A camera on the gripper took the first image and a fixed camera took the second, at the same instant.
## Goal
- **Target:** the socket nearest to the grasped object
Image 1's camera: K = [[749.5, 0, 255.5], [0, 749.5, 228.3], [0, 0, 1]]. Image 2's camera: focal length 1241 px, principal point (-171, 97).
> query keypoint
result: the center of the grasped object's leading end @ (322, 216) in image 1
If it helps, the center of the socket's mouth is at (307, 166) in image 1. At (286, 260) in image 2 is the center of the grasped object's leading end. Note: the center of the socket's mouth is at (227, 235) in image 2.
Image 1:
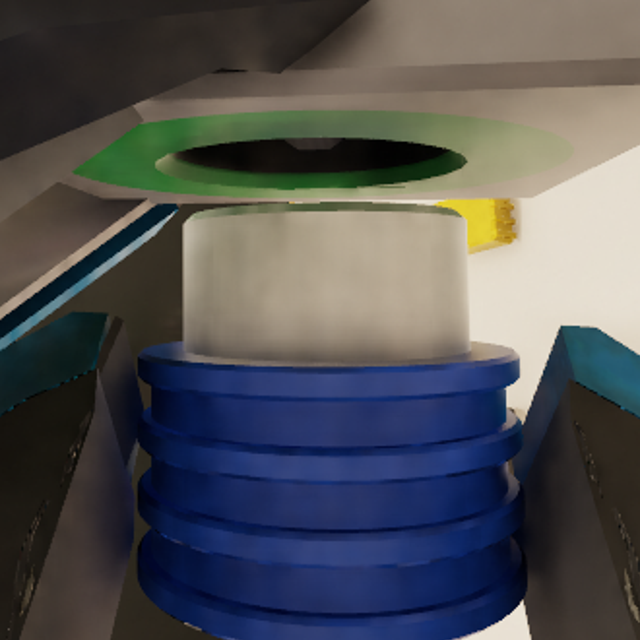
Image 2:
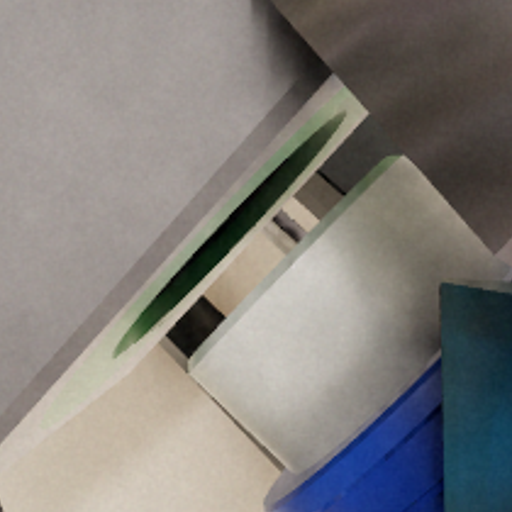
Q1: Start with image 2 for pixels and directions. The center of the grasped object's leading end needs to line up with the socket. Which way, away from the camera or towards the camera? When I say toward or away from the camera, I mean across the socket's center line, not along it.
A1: towards

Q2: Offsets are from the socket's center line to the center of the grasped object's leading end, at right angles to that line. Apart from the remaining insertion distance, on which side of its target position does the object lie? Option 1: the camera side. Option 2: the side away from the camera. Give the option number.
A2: 2
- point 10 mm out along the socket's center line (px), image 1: (308, 250)
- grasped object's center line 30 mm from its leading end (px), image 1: (326, 482)
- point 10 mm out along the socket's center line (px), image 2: (301, 301)
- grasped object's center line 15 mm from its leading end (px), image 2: (403, 362)
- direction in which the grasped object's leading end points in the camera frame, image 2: [-0.67, -0.65, 0.36]
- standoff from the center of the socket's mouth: 6.1 mm
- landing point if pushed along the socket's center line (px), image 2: (241, 220)
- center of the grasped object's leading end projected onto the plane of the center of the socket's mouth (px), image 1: (321, 163)

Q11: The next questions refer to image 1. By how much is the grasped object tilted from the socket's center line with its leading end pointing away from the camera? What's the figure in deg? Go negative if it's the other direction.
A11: 0
